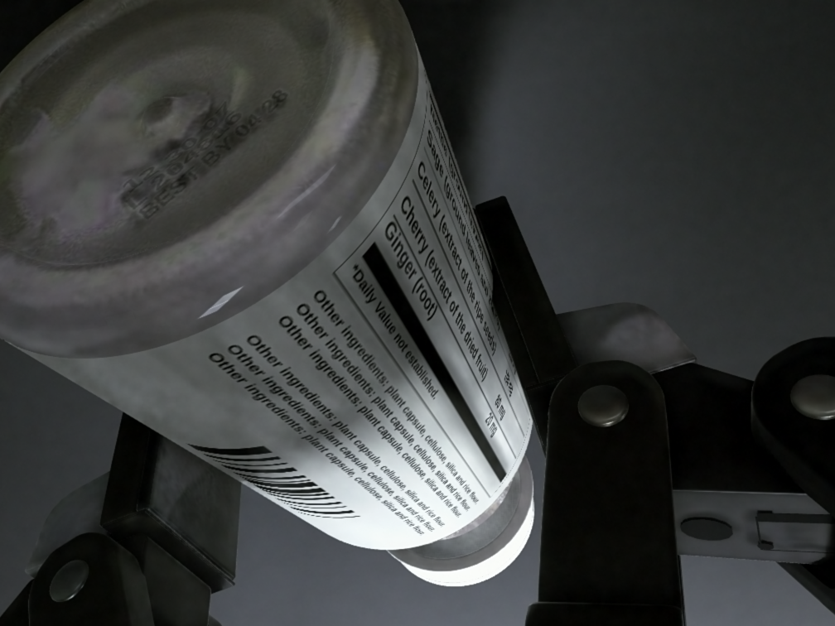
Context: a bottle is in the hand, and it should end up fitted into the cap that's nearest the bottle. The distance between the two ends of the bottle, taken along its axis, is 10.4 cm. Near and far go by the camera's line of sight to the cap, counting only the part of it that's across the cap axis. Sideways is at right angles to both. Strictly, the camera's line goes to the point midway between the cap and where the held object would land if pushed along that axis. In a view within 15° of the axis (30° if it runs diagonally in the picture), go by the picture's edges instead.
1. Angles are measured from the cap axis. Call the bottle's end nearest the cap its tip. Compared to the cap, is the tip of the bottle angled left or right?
Right.
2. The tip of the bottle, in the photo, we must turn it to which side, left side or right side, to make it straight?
left
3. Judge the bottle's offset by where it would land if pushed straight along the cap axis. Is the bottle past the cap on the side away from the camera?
No
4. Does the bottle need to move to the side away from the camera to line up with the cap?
Yes
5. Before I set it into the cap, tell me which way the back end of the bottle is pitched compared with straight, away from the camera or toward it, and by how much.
Toward the camera by 10°
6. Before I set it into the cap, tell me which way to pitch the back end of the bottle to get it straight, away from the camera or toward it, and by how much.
Away from the camera by 10°
